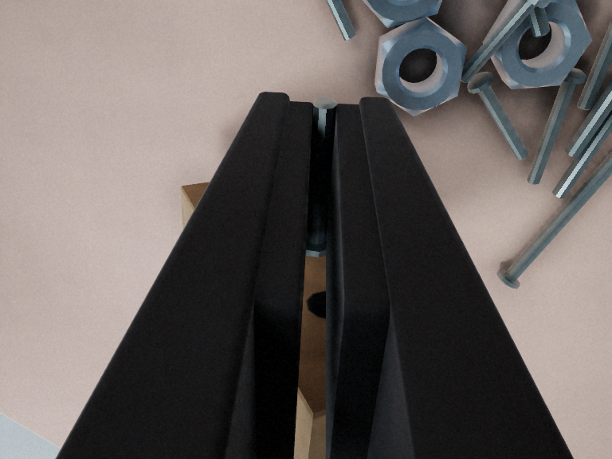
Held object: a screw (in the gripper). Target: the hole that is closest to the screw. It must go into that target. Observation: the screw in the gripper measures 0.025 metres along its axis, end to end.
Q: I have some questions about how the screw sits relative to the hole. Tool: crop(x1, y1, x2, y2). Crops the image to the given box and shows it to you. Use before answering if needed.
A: crop(70, 10, 440, 380)
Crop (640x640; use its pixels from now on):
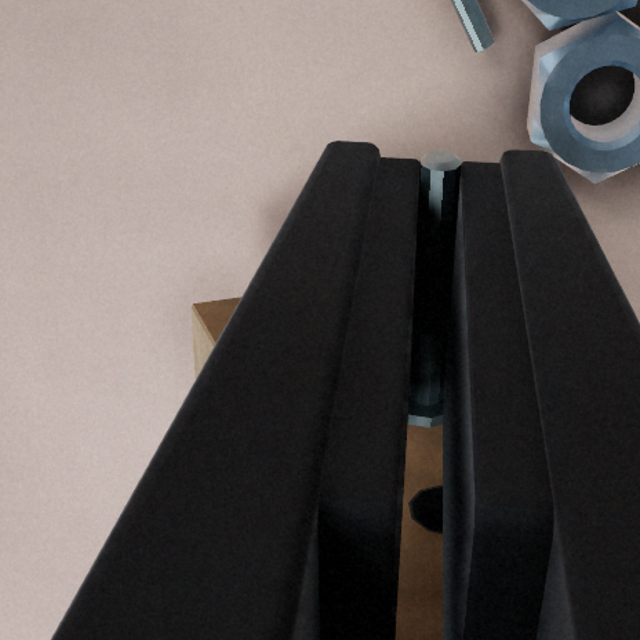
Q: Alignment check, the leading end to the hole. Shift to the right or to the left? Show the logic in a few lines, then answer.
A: Leading end at [424, 415], hole at [446, 509]
Gap along the axis ≈ 11.7 mm
Pushed straight in, it lands at [415, 517]
Its miss has a component of 30.7 px to the left
Scale that way ≈ 10.37 px/mm
Offset = 30.7 / 10.37 = 3.0 mm
So: right
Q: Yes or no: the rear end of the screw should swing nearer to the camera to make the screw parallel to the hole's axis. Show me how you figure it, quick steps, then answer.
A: Leading end at [424, 415]
20 mm back along its center line: [437, 215]
If it were straight, that would be at [445, 201]
The difference has a component of 13.0 px nearer to the camera
At about 4.68 px/mm, that's 13.0 / 4.68 = 2.8 mm
Its rear end leans asin(2.8 / 20) = 8° that way, so its leading end points further from the camera
So: no
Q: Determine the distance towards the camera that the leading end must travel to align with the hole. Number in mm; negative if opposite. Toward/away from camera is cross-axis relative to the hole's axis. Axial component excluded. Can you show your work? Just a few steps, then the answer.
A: Leading end at [424, 415], hole at [446, 509]
Gap along the axis ≈ 11.7 mm
Pushed straight in, it lands at [415, 517]
Its miss has a component of 11.5 px nearer to the camera
Scale that way ≈ 6.67 px/mm
Offset = 11.5 / 6.67 = 1.7 mm
So: -1.7
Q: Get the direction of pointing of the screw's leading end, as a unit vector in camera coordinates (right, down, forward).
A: [-0.03, 0.77, 0.63]
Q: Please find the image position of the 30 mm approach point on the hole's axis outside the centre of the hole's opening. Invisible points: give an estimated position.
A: [481, 218]
